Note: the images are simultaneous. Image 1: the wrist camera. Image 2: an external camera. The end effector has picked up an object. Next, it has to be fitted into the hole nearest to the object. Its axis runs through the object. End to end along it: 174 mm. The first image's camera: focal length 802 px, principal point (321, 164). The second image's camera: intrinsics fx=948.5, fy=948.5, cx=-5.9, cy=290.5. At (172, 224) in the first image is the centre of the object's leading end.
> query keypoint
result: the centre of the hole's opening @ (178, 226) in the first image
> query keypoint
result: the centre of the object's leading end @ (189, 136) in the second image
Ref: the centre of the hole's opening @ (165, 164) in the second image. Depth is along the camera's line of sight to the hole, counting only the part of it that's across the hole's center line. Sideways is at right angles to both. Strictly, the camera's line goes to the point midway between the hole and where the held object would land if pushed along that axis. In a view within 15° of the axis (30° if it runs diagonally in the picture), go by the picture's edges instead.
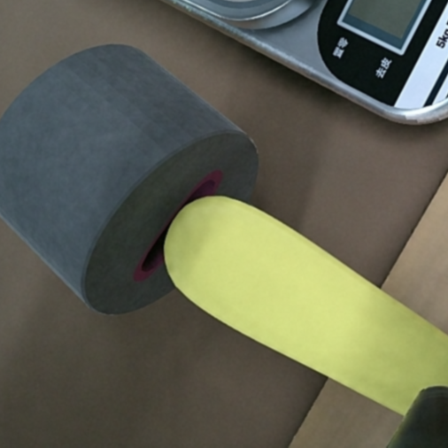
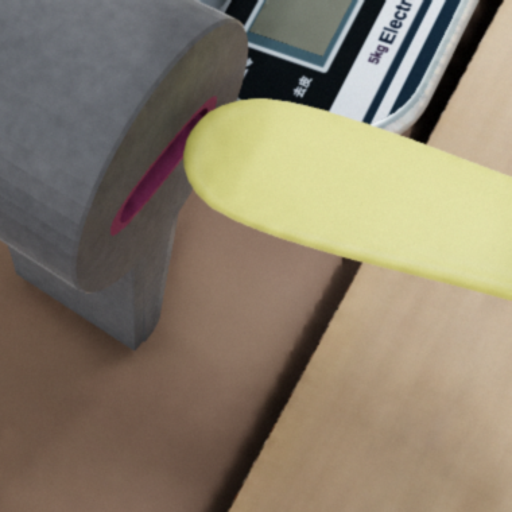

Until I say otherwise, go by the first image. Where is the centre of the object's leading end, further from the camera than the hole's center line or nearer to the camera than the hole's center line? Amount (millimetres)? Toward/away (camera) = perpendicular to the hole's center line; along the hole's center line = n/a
9 mm nearer

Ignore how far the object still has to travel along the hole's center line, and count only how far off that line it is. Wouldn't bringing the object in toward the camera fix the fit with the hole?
No

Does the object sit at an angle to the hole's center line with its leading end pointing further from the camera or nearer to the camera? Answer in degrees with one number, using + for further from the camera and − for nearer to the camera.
5

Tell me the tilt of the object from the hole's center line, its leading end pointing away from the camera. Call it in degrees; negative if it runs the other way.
5

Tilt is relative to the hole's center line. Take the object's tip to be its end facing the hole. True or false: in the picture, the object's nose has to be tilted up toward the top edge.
True
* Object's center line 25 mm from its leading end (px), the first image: (264, 280)
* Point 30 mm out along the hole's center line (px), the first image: (273, 311)
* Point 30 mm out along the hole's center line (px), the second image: (325, 254)
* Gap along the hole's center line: 3 mm
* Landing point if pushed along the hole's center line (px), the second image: (173, 127)
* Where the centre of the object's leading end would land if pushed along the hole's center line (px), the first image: (163, 215)

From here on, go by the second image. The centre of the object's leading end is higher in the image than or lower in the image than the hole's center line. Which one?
Higher
